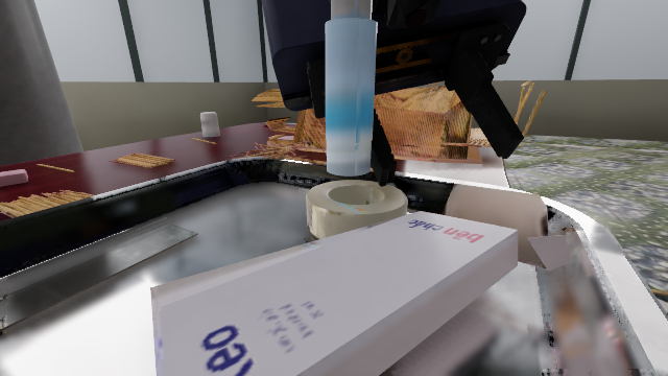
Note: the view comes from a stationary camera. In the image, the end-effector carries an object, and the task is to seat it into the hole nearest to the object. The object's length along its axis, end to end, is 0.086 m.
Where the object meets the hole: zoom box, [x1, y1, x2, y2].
[240, 10, 540, 310]
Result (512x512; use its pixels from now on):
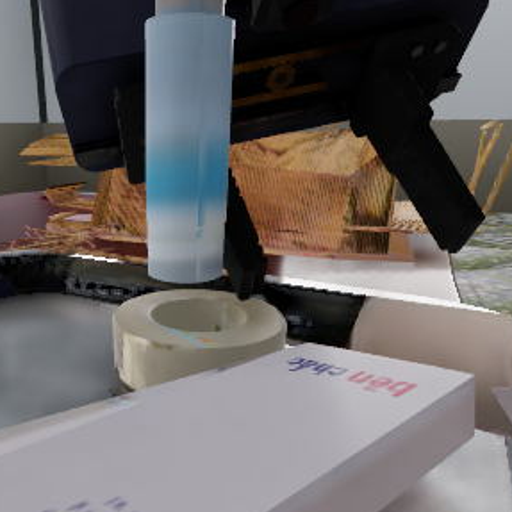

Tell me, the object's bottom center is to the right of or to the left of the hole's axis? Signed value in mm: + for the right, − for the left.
-4.1

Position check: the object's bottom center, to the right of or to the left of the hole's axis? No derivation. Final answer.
Left

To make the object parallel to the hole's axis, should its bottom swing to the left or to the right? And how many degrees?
0 deg

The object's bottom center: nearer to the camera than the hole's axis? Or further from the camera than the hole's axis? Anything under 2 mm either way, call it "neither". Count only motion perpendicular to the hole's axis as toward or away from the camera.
Further

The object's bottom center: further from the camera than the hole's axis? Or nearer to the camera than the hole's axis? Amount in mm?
Further, 3.0 mm
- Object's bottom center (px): (185, 272)
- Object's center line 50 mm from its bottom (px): (188, 80)
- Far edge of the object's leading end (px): (185, 262)
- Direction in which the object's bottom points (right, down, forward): [0.00, 0.94, 0.33]
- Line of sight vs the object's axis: 74 deg
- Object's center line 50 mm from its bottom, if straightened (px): (187, 80)
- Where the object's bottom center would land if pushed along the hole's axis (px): (184, 310)
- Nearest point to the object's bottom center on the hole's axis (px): (199, 275)
